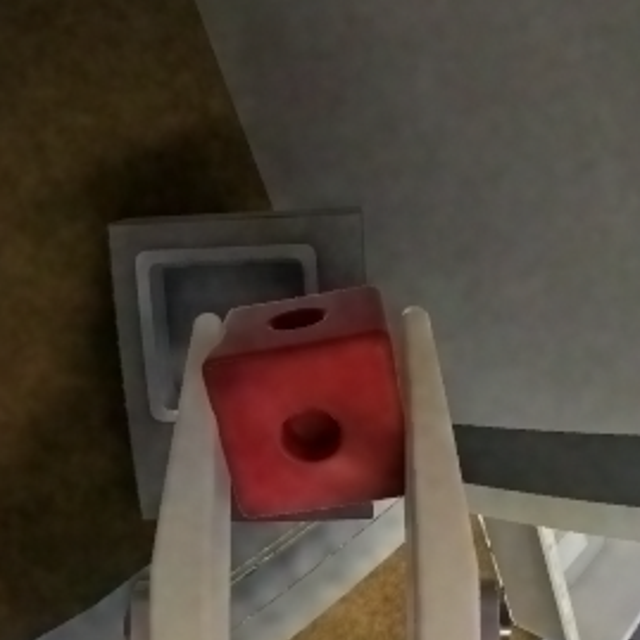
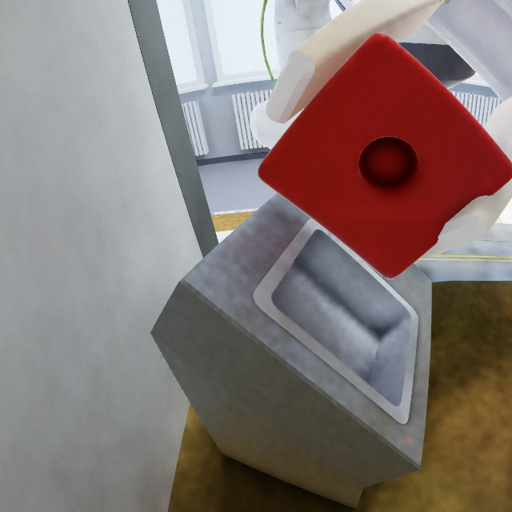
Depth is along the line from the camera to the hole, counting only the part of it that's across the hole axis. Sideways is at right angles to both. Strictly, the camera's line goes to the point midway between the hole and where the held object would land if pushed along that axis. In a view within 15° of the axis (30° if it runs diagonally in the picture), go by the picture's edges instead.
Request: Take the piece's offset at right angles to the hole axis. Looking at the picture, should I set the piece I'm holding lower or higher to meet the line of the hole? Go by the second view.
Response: lower
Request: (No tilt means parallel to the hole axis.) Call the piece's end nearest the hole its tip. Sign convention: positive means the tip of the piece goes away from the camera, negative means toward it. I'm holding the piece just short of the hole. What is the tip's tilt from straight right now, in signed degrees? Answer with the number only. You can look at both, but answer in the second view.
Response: -5
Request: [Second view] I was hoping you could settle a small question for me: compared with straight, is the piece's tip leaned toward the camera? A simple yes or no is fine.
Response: Yes
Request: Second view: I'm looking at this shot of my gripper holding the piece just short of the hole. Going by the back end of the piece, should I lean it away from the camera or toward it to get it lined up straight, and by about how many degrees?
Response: Toward the camera, 5°
